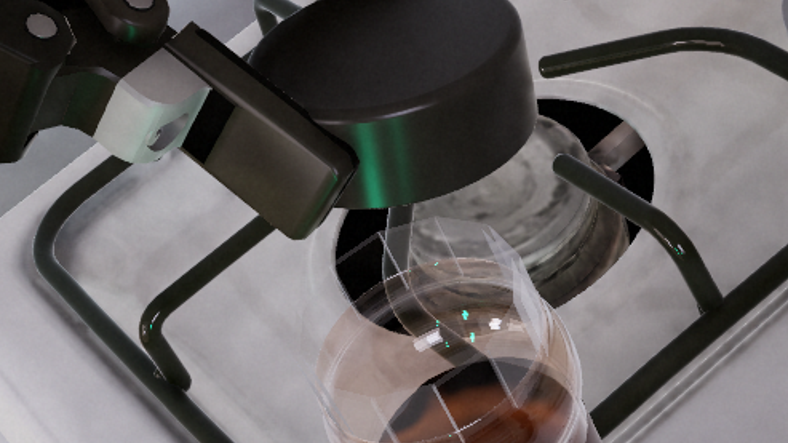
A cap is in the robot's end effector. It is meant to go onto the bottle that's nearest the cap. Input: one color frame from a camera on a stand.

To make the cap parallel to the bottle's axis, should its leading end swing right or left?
Right
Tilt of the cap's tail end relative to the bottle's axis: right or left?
Right
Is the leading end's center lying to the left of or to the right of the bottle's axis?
Right
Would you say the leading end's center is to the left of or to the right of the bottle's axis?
Right
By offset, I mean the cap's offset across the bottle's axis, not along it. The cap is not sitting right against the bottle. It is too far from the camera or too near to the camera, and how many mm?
Too far from the camera, by 22.4 mm.
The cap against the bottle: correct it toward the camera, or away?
toward the camera
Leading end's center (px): (400, 131)
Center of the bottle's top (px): (404, 306)
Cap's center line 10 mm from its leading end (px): (389, 84)
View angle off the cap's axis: 60 deg
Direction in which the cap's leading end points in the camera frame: [0.22, 0.81, 0.54]
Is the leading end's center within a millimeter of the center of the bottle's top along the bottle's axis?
No
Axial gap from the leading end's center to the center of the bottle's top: 17.9 mm
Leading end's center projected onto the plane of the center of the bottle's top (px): (434, 201)
